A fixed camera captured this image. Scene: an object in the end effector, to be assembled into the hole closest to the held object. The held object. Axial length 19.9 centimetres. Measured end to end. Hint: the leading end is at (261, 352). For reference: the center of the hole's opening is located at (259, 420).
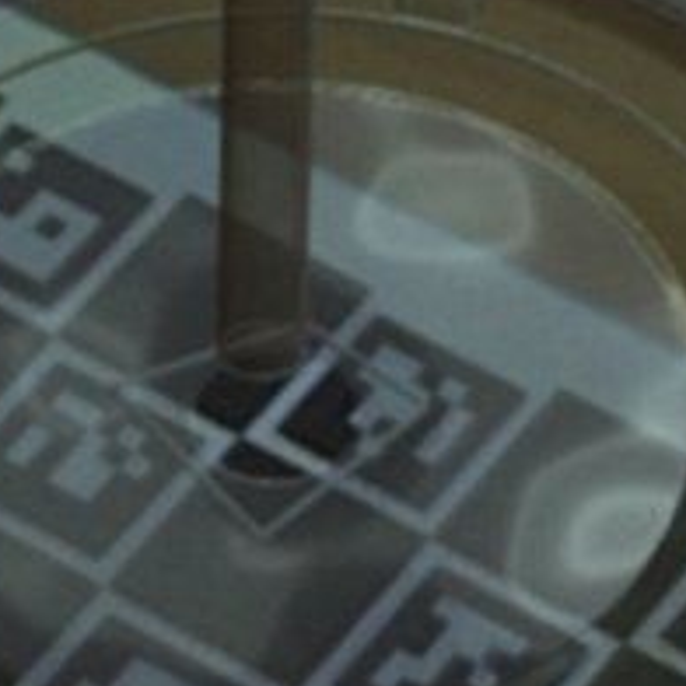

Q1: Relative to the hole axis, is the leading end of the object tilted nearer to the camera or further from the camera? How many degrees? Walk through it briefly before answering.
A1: If it were straight, the object would be seen about 40° from end-on
It's seen about 52° from end-on
Its top leans 52 - 40 = 12° further from the camera, so its leading end points nearer to the camera
So: 12° nearer
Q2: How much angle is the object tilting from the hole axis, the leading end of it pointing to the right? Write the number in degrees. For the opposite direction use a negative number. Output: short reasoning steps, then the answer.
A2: Leading end at (261, 352)
20 mm back along its center line: (266, 106)
If it were straight, that would be at (258, 149)
The difference has a component of 8.8 px to the right
At about 15.66 px/mm, that's 8.8 / 15.66 = 0.6 mm
Its top leans asin(0.6 / 20) = 2° that way, so its leading end points to the left
So: -2
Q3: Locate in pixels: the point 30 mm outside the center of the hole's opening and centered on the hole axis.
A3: (255, 118)
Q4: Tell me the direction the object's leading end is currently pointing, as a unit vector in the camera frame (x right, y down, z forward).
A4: [-0.03, 0.81, 0.59]
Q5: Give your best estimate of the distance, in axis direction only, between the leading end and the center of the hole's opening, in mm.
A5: 7.5
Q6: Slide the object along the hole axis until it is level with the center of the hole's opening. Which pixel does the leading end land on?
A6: (262, 426)
